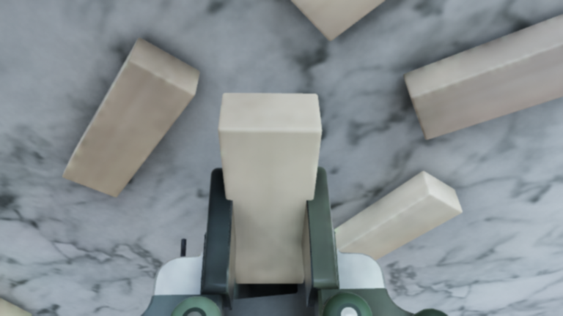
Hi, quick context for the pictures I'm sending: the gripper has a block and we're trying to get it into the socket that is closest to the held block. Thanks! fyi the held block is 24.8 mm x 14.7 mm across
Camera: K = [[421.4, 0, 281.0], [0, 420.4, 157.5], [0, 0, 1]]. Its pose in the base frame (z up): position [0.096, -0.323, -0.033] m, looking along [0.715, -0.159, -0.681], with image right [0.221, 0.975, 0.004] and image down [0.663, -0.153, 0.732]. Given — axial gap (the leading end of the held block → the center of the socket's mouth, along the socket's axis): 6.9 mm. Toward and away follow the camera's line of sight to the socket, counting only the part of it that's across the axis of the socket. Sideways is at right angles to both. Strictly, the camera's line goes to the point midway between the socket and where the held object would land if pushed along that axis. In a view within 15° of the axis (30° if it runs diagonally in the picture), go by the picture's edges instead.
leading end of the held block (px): (269, 266)
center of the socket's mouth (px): (264, 277)
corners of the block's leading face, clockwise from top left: (237, 249), (301, 249), (303, 284), (235, 284)
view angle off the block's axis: 30°
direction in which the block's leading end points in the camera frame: [-0.02, 0.70, 0.72]
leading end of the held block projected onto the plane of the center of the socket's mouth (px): (273, 275)
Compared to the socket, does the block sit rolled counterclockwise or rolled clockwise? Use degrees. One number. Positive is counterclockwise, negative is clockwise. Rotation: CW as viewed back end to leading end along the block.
1
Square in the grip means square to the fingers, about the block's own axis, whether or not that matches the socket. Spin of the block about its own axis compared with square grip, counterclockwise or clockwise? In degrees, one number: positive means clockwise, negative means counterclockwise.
1
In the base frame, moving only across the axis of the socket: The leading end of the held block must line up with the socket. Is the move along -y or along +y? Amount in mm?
3.7 mm -y
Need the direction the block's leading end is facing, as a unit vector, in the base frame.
[0.97, -0.24, 0.02]
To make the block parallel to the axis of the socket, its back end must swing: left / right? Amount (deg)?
13° left
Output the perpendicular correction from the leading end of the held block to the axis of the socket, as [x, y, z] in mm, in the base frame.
[0.0, -3.7, 0.5]
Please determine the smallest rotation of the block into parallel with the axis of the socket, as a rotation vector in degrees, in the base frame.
[0, 1, 14]
